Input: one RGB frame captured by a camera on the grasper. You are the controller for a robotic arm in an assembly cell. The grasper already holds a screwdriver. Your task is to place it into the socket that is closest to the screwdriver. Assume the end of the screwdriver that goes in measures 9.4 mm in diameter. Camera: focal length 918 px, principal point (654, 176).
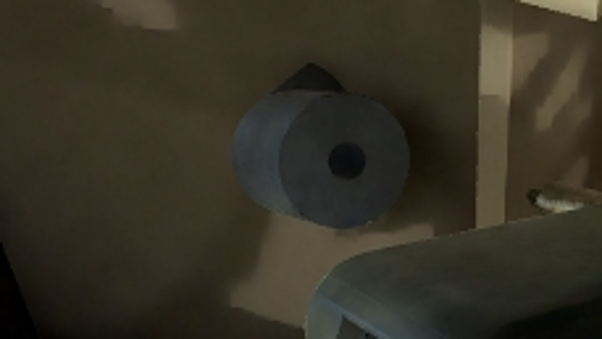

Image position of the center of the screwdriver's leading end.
(527, 193)
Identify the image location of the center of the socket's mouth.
(347, 161)
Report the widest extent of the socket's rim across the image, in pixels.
39 px
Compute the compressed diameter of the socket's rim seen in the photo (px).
37 px
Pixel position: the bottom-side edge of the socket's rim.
(343, 180)
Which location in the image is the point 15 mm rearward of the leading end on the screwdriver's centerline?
(562, 202)
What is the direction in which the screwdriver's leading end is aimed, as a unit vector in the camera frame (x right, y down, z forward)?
[-0.66, -0.13, 0.74]
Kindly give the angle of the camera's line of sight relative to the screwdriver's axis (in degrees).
35°
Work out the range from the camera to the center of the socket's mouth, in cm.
31.7 cm
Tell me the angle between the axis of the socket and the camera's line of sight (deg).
24°
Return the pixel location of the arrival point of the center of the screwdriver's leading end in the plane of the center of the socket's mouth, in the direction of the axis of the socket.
(362, 166)
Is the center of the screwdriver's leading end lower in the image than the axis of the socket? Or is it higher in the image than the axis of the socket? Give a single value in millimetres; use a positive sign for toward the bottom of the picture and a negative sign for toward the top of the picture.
1
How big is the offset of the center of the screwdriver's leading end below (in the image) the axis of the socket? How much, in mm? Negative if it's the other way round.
1
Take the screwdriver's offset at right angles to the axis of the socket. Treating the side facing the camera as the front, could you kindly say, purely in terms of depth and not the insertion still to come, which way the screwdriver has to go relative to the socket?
Toward the front
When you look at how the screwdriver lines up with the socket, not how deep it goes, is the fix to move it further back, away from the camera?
No
